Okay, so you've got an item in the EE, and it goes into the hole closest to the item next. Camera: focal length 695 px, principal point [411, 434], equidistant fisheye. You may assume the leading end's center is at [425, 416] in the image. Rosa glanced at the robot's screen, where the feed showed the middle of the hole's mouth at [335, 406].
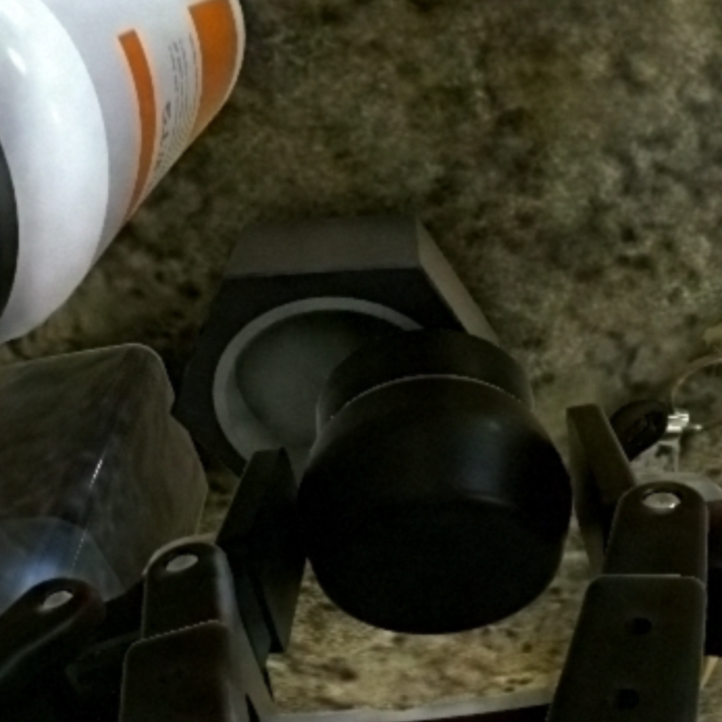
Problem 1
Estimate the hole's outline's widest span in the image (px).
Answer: 222 px
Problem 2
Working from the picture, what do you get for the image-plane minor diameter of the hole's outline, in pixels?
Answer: 175 px
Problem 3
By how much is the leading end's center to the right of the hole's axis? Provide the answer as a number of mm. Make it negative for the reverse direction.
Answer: 19.8
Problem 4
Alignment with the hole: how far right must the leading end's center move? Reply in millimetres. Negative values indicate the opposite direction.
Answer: -19.8
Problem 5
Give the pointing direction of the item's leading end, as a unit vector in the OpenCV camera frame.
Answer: [-0.05, -0.69, 0.72]
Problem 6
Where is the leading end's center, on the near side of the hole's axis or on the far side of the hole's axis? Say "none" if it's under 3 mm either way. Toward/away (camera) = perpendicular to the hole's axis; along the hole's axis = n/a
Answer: none
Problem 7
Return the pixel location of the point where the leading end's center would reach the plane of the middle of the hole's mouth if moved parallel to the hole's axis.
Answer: [425, 408]
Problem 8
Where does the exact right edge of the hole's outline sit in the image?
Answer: [447, 406]
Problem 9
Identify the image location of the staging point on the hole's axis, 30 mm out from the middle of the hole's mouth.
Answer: [327, 504]
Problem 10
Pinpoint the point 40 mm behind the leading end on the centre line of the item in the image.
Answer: [439, 568]
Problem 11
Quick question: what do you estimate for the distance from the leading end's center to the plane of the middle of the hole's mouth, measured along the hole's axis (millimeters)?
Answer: 2.8 mm
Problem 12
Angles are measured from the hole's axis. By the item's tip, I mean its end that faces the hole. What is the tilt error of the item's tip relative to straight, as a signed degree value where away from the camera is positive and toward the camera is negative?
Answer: -4°
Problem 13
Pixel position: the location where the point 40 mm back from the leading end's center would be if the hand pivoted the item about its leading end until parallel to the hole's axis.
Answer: [436, 559]
